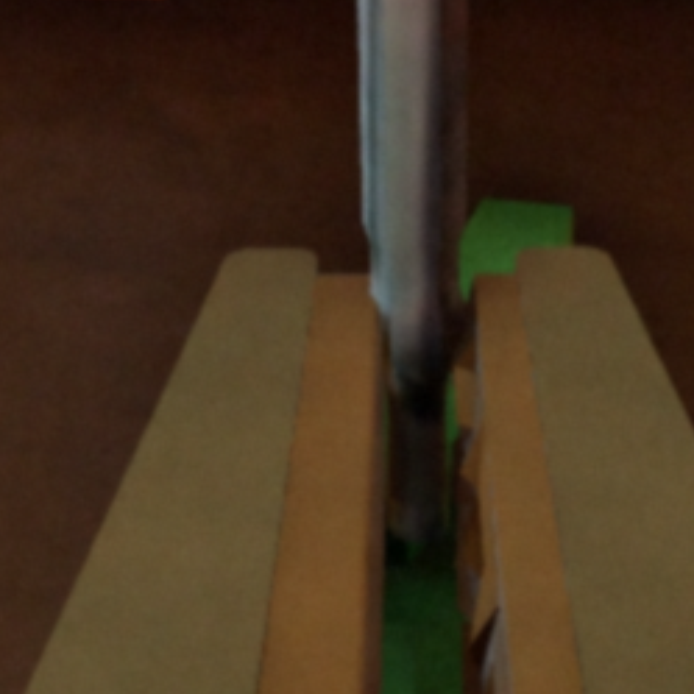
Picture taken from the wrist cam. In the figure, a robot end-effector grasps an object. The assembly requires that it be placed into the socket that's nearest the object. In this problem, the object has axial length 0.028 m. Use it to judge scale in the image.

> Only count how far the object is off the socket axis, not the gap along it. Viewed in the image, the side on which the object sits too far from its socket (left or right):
Right
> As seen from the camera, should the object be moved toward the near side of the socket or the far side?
far
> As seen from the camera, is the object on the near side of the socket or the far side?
near
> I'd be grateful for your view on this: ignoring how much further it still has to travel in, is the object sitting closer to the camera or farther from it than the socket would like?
closer
